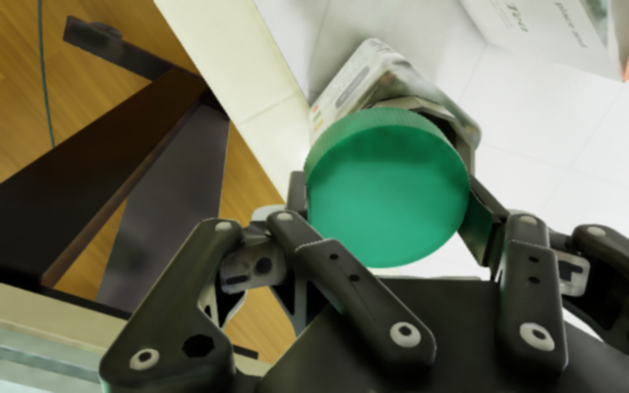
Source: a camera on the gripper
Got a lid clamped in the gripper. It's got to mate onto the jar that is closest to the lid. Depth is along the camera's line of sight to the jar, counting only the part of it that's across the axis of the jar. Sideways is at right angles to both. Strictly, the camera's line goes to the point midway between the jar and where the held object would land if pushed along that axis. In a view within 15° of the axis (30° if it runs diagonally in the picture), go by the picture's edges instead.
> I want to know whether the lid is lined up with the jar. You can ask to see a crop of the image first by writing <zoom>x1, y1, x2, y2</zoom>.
<zoom>200, 0, 570, 370</zoom>
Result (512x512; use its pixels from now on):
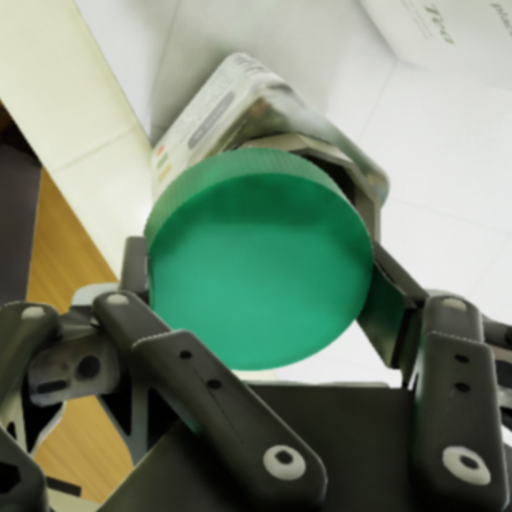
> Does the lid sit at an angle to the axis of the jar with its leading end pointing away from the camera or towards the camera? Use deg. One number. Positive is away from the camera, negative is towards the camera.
-1
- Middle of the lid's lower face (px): [246, 249]
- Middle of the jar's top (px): [290, 239]
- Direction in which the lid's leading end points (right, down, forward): [-0.03, -0.50, 0.87]
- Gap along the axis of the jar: 4.7 mm
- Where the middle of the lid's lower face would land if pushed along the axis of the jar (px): [243, 243]
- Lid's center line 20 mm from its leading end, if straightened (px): [258, 280]
